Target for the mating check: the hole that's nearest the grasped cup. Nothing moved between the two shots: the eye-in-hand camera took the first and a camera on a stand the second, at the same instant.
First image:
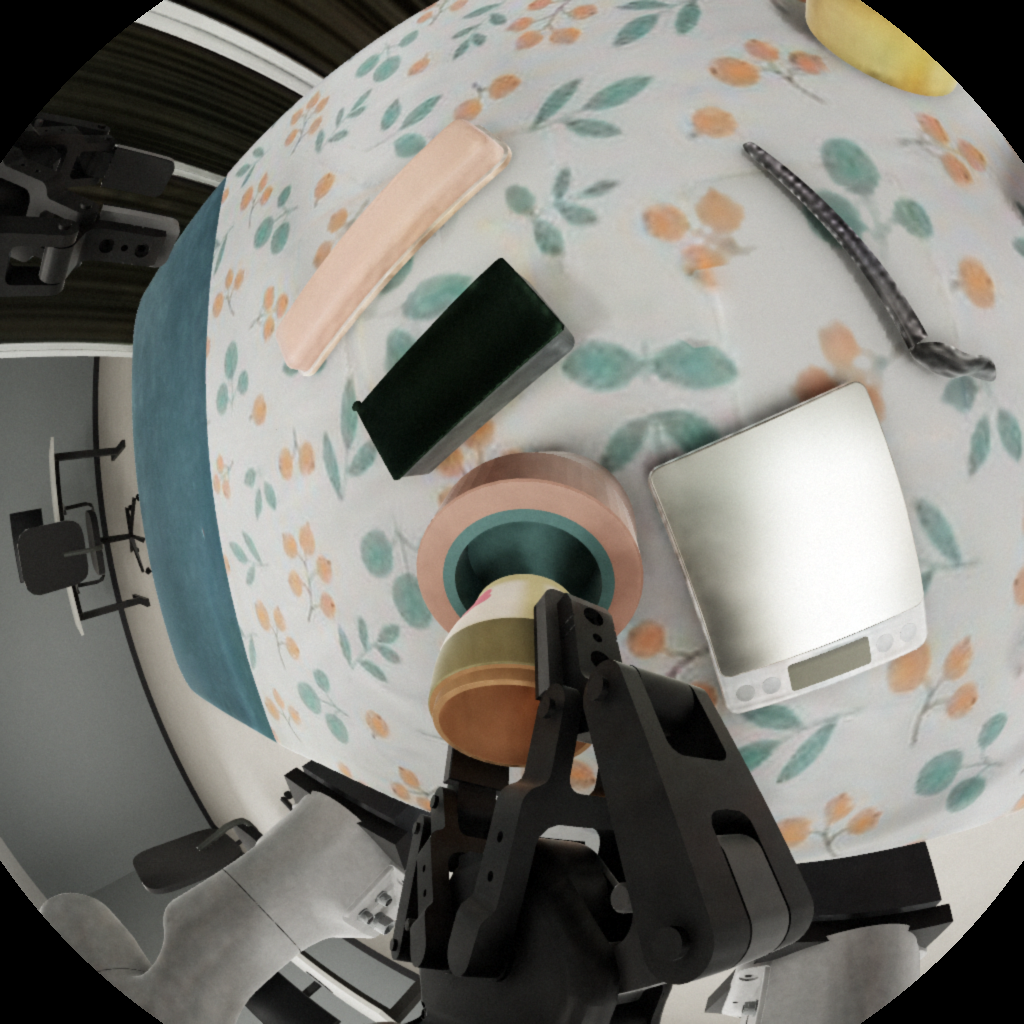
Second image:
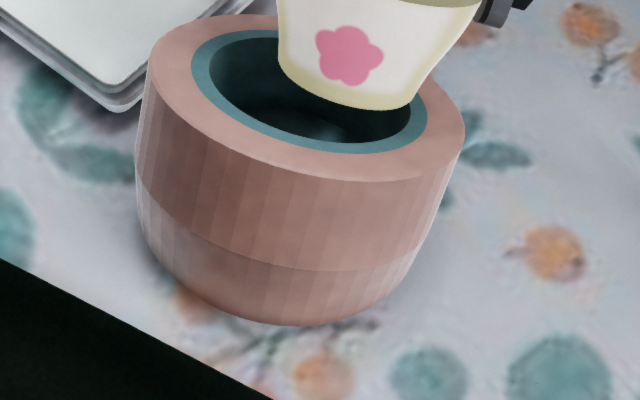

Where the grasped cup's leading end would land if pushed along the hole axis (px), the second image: (343, 85)
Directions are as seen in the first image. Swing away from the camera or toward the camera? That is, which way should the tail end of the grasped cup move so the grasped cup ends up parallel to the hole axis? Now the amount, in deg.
Toward, 2 degrees
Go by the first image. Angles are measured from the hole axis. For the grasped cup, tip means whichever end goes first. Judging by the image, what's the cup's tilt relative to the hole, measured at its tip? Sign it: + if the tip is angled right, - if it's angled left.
-2°
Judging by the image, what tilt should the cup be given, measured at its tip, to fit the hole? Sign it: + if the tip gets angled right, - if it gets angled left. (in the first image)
2°
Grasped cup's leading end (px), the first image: (526, 612)
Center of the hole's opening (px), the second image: (311, 86)
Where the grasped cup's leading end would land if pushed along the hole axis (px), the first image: (526, 608)
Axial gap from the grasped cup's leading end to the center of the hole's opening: 3 mm
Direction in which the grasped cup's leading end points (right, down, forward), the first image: [0.09, -0.48, 0.88]
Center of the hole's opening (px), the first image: (527, 587)
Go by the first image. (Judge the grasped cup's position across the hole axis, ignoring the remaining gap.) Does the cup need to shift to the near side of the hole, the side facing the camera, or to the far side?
near
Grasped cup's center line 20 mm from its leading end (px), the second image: (365, 11)
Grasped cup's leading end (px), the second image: (345, 76)
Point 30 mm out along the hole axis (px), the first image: (519, 639)
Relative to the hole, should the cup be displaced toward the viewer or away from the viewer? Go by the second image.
Toward the viewer
